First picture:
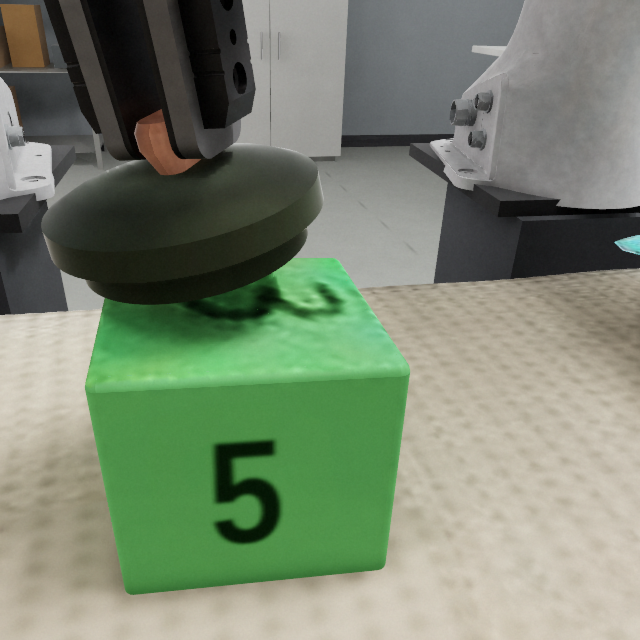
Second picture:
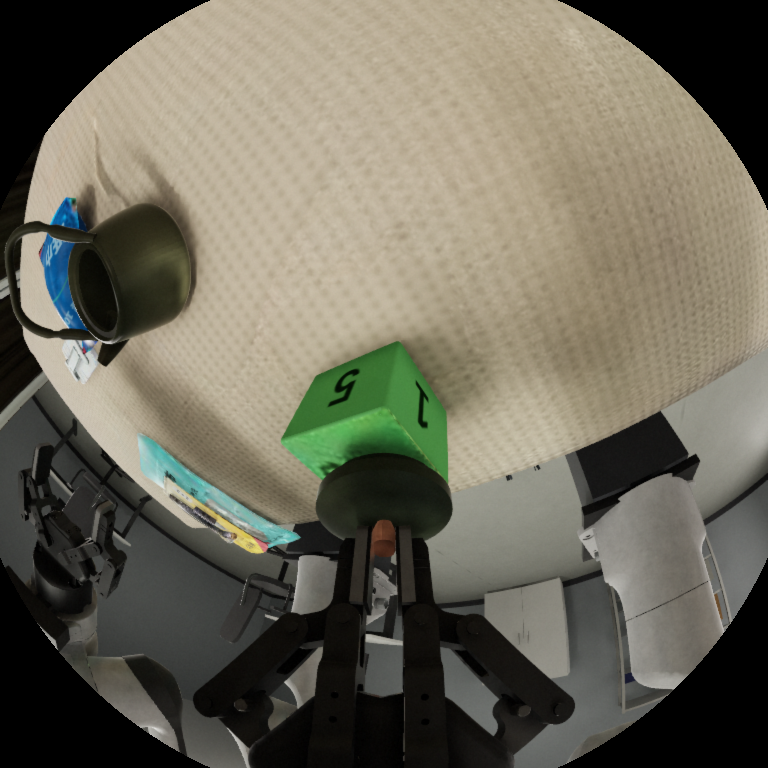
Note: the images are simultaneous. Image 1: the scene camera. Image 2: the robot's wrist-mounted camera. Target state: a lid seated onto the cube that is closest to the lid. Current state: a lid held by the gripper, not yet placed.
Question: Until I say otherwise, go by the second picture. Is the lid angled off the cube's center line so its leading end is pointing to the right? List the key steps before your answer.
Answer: Leading end at (384, 493)
30 mm back along its center line: (383, 542)
If it were straight, that would be at (375, 546)
The difference has a component of 6.9 px to the right
At about 2.24 px/mm, that's 6.9 / 2.24 = 3.1 mm
Its tail end leans asin(3.1 / 30) = 6° that way, so its leading end points to the left
Answer: No
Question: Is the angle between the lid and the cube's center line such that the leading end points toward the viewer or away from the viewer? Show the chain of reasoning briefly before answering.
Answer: If it were straight, the lid would be seen about 58° from end-on
It's seen about 50° from end-on
Its tail end leans 58 - 50 = 8° toward the viewer, so its leading end points away from the viewer
Answer: Away
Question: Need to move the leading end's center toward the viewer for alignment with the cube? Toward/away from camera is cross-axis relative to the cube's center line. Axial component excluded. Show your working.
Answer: The second picture: leading end at (384, 493), cube at (363, 468)
The first picture: leading end at (198, 245), cube at (239, 302)
Let g be the gap along the axis, d the offset away from the second picture's camera, and s the offset to the right in the second picture
s ≈ 13.1 mm
In the second picture it looks 10.2 mm out along the axis: 0.81 g + 0.59 d - 0.03 s = 10.2
In the first picture it looks -9.7 mm across the axis (right is positive): 0.6 d - 0.8 s = -9.7
Solving: g = 12.1 mm, d = 1.3 mm
Answer: Yes
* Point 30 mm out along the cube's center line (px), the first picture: (234, 185)
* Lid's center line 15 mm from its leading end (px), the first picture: (182, 188)
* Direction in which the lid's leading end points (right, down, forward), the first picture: [0.13, 0.83, 0.54]
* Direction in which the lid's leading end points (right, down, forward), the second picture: [0.02, -0.48, 0.88]
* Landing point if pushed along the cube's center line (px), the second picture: (387, 474)
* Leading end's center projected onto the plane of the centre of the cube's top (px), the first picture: (201, 288)
